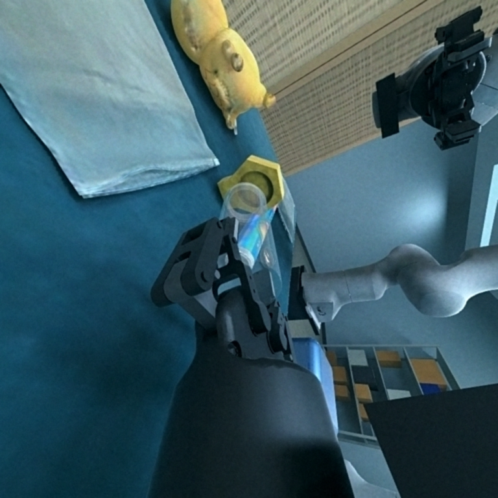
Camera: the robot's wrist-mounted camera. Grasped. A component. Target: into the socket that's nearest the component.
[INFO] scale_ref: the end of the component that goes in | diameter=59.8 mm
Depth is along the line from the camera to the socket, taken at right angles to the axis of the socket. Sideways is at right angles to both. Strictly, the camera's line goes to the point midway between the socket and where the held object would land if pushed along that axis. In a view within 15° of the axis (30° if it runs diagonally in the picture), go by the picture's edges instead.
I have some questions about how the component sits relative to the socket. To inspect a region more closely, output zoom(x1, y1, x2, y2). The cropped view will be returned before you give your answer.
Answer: zoom(150, 120, 300, 270)
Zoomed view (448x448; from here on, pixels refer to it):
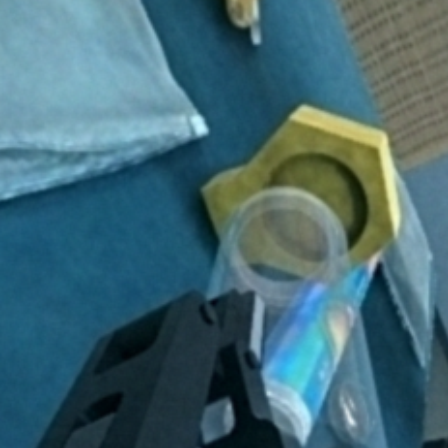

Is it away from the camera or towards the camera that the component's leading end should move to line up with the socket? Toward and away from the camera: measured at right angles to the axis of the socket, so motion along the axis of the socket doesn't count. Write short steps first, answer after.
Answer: Leading end at (284, 237), socket at (313, 210)
Gap along the axis ≈ 6.8 mm
Pushed straight in, it lands at (287, 233)
Its miss has a component of 33.4 px away from the camera
Scale that way ≈ 1.68 px/mm
Offset = 33.4 / 1.68 = 19.9 mm
Final answer: towards

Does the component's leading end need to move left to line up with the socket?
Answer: no

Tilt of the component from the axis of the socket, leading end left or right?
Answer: left

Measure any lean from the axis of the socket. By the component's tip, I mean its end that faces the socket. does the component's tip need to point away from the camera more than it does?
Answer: no

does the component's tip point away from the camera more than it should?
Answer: yes
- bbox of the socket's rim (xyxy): [260, 152, 367, 261]
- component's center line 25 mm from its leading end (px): (283, 256)
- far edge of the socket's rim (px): (286, 252)
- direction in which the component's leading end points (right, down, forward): [-0.01, -0.61, 0.79]
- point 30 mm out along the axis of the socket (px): (300, 231)
